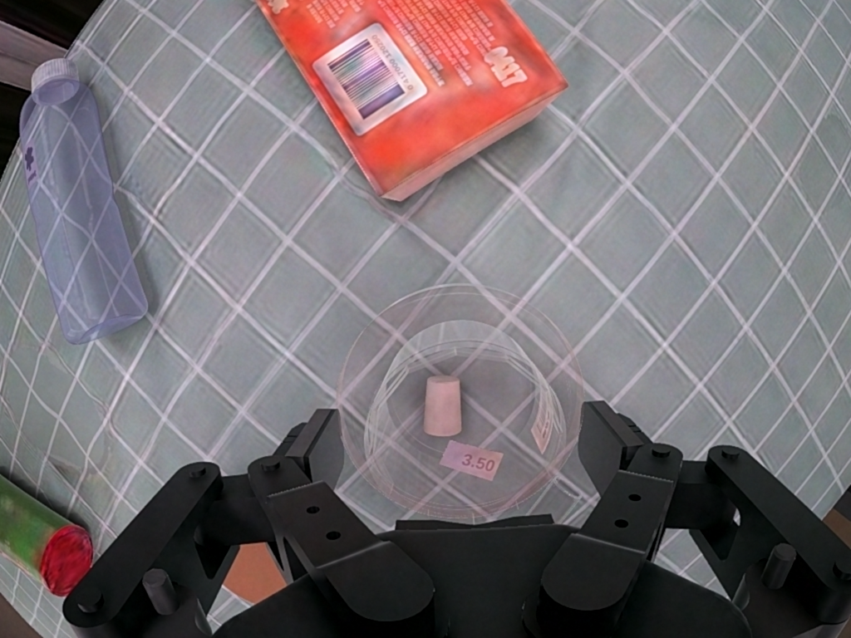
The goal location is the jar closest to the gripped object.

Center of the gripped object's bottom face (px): (460, 403)
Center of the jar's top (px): (465, 447)
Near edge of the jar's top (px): (456, 352)
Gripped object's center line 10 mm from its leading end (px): (461, 414)
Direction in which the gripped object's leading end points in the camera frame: [0.04, -0.16, 0.99]
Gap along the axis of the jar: 0.0104 m
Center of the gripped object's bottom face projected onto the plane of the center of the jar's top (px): (459, 393)

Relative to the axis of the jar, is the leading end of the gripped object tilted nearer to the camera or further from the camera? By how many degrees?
0 degrees

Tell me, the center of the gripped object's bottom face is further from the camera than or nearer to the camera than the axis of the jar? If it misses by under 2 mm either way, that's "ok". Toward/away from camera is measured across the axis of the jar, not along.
Nearer

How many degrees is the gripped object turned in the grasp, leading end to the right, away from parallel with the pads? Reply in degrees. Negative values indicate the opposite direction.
0

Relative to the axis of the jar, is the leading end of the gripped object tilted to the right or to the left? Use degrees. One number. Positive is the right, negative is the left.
0
